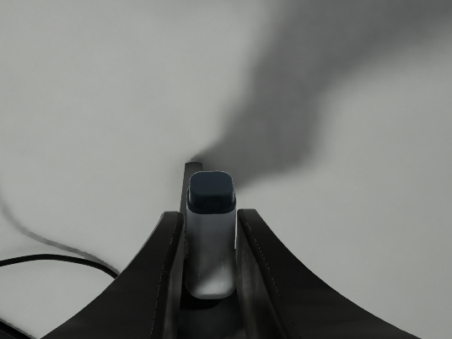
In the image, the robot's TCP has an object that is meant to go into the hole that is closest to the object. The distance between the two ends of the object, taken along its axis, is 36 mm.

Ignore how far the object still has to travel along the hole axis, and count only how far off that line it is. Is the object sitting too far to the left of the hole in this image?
No
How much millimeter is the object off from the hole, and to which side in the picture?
5 mm to the right
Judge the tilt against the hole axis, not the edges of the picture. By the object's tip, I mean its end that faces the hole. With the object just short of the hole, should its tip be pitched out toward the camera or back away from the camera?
Back away from the camera
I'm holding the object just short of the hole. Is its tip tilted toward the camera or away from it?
Toward the camera.
